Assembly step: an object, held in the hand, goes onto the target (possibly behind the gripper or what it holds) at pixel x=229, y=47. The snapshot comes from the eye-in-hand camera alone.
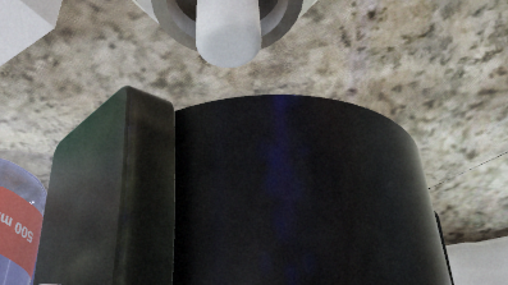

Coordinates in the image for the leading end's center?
(260, 182)
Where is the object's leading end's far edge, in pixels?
(260, 242)
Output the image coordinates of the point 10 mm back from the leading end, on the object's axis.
(264, 241)
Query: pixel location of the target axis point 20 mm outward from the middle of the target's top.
(231, 130)
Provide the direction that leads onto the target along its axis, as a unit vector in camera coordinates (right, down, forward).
[-0.03, -0.67, 0.74]
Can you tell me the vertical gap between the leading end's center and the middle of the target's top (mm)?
24
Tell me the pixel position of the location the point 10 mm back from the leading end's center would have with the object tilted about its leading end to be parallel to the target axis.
(263, 235)
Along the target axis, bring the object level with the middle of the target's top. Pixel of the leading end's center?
(253, 79)
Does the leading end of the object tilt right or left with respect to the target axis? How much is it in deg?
1 degree left
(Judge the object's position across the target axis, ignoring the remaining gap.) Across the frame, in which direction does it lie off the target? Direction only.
right
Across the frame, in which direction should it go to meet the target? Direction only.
left
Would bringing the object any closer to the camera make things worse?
No
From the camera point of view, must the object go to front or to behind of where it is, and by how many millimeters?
To front, 8 mm
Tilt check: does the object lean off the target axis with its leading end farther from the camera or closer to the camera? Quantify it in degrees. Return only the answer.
10 degrees closer
